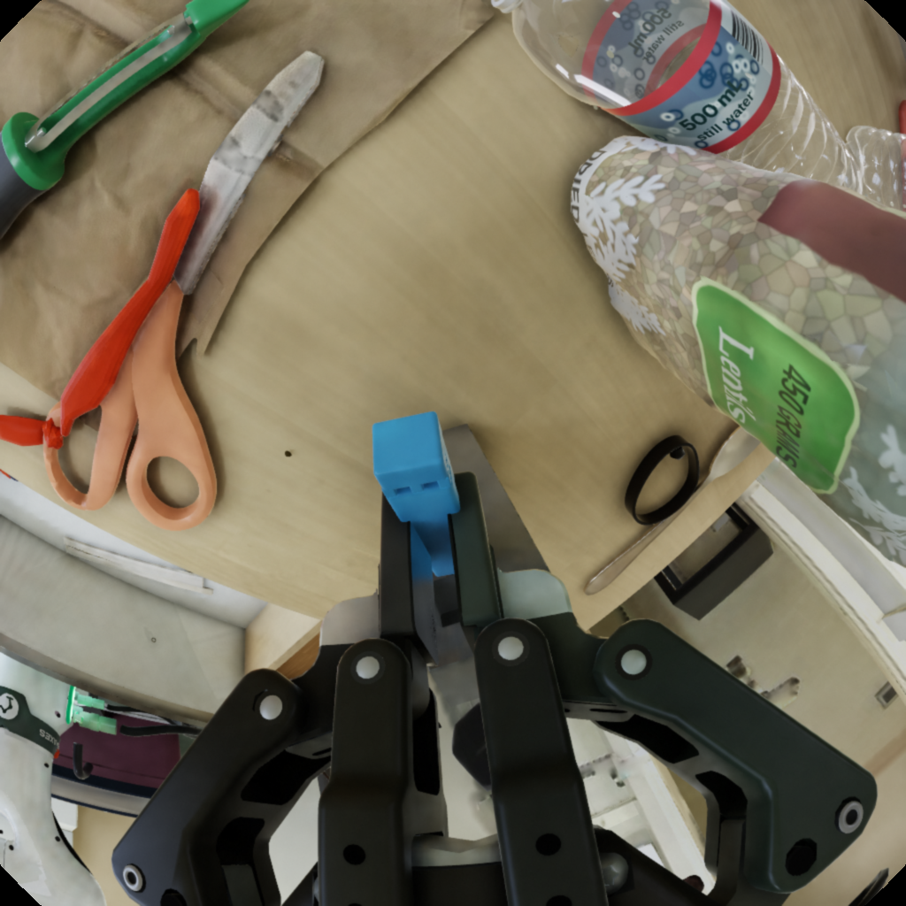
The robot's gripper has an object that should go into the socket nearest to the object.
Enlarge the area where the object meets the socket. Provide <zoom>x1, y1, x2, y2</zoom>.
<zoom>320, 430, 640, 750</zoom>
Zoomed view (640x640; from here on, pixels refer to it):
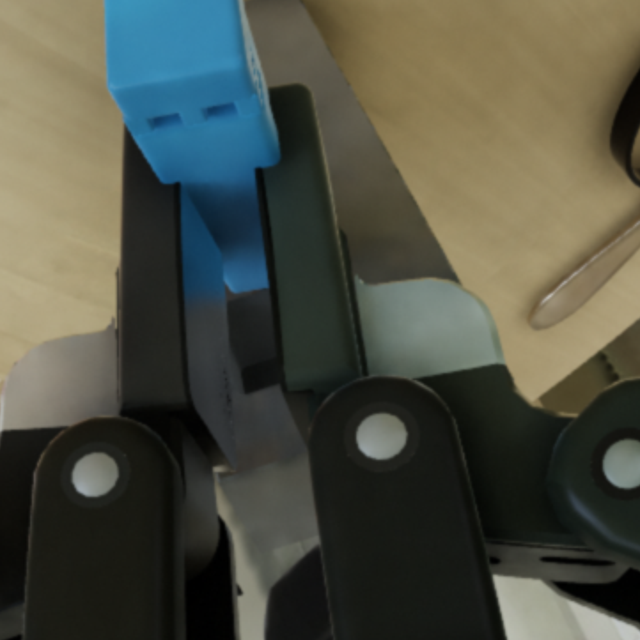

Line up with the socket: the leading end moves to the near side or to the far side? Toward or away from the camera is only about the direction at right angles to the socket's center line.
near side

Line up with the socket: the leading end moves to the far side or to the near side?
near side

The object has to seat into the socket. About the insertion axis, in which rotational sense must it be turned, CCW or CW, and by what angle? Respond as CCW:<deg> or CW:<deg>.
CCW:10

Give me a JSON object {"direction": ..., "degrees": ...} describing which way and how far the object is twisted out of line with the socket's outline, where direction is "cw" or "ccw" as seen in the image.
{"direction": "cw", "degrees": 10}

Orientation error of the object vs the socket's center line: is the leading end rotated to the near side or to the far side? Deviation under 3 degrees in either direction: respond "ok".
far side

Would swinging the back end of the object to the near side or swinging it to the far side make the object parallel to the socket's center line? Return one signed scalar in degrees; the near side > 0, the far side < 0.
-19

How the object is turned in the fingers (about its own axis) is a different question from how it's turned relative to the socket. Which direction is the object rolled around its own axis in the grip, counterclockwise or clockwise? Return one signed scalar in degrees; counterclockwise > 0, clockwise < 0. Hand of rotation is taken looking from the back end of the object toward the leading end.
1
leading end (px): (269, 253)
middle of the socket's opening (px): (281, 332)
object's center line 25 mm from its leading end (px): (241, 188)
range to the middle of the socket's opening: 12.1 cm
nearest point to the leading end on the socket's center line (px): (277, 319)
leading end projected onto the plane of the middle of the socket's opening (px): (273, 266)
